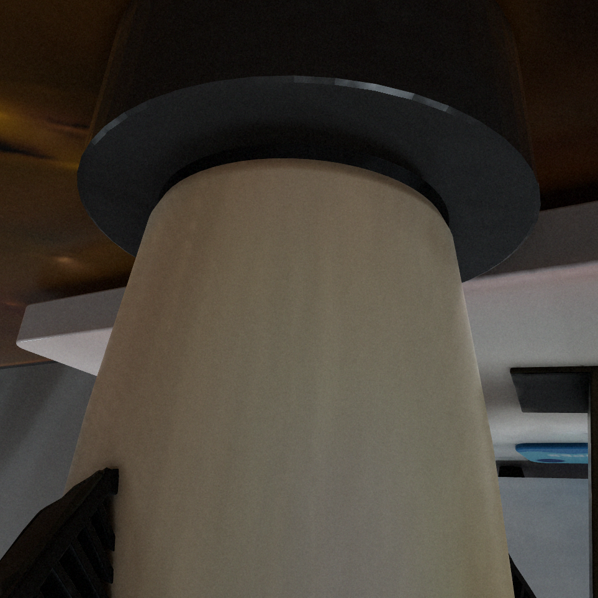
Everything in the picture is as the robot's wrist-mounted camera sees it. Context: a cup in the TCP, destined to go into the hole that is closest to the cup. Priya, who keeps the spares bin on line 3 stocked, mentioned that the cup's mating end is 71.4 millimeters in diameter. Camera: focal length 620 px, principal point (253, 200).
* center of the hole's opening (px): (299, 226)
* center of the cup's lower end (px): (298, 229)
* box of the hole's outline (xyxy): [158, 143, 449, 282]
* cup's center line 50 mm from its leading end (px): (282, 462)
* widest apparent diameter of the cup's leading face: 287 px
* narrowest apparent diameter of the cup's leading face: 129 px
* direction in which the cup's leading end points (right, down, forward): [0.09, -0.87, 0.48]
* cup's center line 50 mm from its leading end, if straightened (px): (282, 461)
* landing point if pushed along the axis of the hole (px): (300, 197)
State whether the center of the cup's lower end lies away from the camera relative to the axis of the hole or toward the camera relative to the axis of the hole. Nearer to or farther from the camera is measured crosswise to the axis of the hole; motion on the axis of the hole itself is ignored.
toward
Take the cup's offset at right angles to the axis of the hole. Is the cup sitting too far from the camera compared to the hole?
No
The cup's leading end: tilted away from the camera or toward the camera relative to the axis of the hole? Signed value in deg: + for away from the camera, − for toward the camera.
-1.2
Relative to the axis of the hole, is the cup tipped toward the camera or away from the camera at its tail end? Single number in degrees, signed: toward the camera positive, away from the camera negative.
-1.2
